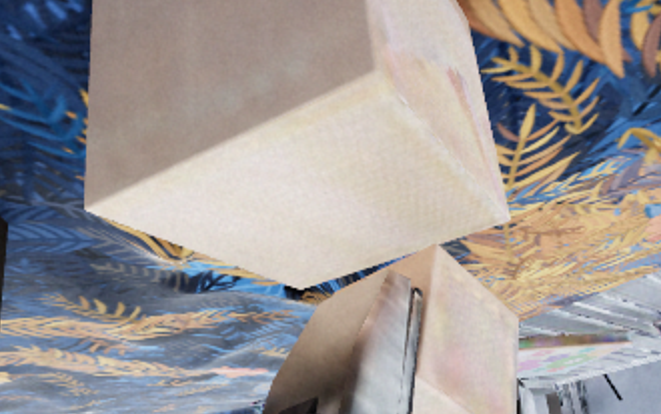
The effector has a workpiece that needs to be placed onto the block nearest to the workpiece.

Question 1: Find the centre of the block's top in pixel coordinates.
(326, 217)
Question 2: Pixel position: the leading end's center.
(426, 304)
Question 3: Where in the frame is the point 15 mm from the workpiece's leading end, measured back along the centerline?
(418, 362)
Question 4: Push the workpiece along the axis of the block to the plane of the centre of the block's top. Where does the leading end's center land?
(416, 241)
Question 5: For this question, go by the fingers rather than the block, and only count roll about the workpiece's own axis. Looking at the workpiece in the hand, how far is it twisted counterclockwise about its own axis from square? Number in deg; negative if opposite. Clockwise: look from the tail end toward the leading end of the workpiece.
+2
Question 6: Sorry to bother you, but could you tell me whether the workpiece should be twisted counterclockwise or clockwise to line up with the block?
Clockwise
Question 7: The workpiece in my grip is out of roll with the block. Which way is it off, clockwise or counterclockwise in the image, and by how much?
Counterclockwise, by 14°.
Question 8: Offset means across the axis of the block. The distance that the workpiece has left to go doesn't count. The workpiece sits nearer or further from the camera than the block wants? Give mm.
Further, 17.4 mm.
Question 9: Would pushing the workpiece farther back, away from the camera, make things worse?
Yes
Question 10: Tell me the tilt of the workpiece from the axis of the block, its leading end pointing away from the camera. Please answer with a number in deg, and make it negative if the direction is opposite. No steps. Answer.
+19
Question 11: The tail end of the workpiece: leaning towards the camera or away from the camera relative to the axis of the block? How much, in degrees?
19 degrees towards
